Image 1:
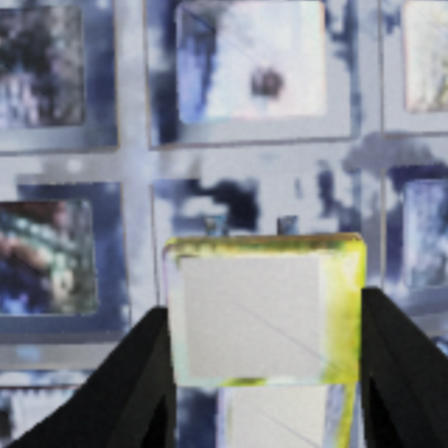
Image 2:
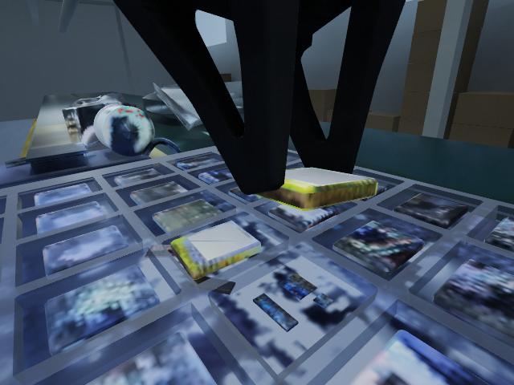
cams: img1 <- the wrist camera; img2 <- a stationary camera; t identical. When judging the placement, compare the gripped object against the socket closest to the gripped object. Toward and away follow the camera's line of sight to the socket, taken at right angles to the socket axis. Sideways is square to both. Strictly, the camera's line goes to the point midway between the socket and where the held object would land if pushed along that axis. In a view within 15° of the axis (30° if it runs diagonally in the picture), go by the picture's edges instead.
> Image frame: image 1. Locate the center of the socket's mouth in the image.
(260, 256)
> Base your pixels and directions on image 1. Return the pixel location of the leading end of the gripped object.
(265, 306)
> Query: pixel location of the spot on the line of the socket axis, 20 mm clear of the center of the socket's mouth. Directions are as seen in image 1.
(277, 284)
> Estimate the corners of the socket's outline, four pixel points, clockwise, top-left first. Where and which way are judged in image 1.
(148, 179), (361, 168), (361, 323), (158, 341)
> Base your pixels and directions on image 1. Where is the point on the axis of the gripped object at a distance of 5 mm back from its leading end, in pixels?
(265, 319)
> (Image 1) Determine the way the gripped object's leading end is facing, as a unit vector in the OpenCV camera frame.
[0.02, -0.14, 0.99]
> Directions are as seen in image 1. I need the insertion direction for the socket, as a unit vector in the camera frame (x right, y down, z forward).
[-0.15, -0.06, 0.99]
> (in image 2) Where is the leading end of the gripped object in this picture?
(308, 193)
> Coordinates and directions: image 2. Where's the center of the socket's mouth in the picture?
(292, 291)
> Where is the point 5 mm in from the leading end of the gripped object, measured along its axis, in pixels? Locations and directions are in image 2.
(309, 176)
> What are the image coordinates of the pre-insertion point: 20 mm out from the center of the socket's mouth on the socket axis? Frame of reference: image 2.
(293, 240)
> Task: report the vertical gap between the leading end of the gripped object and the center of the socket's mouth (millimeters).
35.0 mm
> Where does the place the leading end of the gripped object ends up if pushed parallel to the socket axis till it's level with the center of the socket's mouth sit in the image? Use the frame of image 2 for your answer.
(305, 286)
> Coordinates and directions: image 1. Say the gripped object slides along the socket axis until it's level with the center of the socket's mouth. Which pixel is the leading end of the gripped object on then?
(237, 253)
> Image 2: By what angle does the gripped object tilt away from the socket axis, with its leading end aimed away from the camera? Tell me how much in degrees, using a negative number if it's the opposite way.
-10
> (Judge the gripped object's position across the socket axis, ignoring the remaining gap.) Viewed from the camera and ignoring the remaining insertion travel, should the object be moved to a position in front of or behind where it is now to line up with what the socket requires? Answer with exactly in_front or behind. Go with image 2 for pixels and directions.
in_front
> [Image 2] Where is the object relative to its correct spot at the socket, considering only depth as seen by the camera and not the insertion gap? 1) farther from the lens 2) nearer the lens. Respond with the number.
1
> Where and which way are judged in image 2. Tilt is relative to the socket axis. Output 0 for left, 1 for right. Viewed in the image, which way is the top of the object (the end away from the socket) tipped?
1
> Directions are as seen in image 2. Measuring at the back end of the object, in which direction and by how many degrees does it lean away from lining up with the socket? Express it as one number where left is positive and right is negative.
-3°
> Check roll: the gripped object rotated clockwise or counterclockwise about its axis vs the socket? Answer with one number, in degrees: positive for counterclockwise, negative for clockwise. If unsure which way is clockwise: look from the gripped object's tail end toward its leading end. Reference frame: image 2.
0
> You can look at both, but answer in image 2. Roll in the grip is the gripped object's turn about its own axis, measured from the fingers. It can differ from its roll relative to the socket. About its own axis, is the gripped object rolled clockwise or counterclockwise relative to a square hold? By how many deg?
clockwise, 1°
